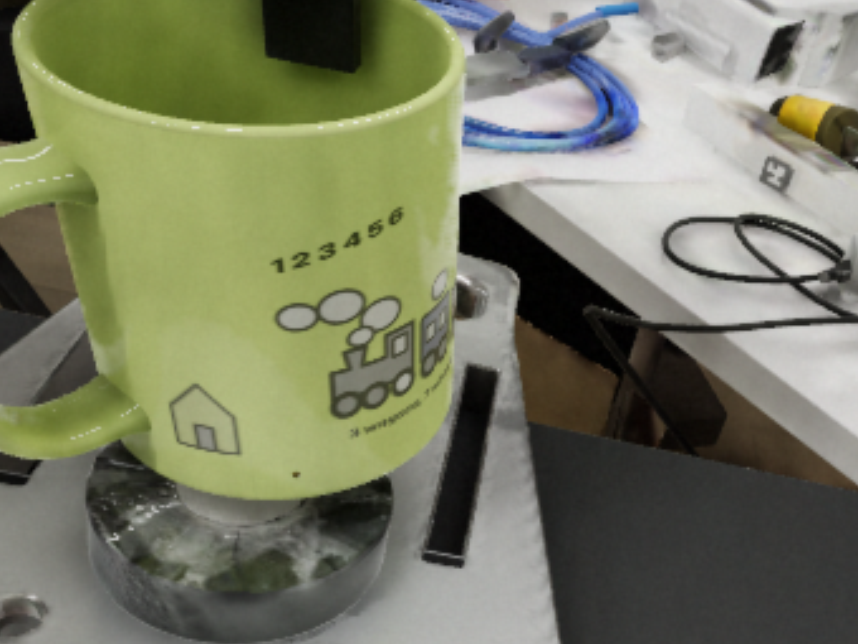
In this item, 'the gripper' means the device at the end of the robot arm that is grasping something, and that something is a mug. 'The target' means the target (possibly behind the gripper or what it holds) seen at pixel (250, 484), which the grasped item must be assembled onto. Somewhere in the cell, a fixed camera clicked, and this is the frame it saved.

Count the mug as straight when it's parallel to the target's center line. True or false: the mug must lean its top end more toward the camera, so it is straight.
False
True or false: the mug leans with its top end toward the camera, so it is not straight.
True
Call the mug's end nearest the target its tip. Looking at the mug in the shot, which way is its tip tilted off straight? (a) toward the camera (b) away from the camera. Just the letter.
b
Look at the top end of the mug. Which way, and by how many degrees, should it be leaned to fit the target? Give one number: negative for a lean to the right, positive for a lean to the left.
-8°
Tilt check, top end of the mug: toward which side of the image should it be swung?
Right
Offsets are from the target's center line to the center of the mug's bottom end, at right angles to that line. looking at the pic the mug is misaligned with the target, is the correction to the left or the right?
to the left
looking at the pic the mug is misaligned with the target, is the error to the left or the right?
to the right
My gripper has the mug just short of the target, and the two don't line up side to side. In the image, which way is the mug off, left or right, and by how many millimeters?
Right, 7 mm
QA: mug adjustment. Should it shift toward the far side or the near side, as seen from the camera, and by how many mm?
Near side, 26 mm
